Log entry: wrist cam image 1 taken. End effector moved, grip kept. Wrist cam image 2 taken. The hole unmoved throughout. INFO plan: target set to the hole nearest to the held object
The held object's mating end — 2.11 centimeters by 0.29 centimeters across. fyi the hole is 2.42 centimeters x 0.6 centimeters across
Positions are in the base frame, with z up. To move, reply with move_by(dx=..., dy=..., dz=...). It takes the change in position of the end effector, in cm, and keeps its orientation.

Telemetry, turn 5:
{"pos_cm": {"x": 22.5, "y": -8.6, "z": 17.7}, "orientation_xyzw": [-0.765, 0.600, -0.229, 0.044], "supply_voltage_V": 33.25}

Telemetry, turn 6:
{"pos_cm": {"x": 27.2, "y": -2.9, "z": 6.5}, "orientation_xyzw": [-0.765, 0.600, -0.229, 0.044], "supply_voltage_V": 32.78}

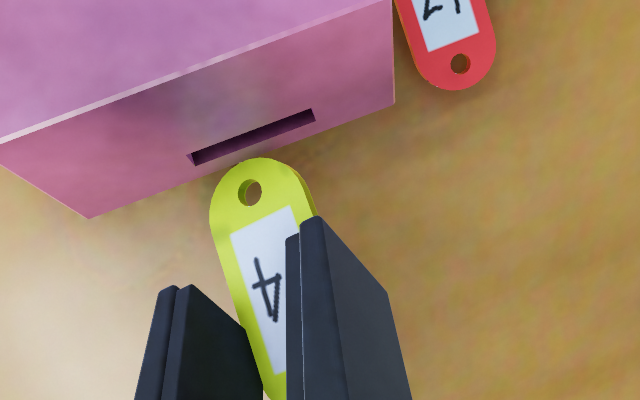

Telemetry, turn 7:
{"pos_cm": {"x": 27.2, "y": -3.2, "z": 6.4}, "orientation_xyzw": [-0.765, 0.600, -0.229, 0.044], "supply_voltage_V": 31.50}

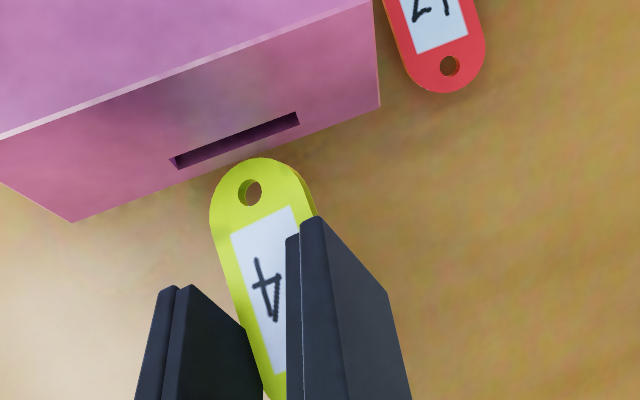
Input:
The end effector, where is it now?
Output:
{"x": 27.2, "y": -3.2, "z": 6.4}
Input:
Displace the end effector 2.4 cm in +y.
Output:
move_by(dx=0.0, dy=2.4, dz=0.0)
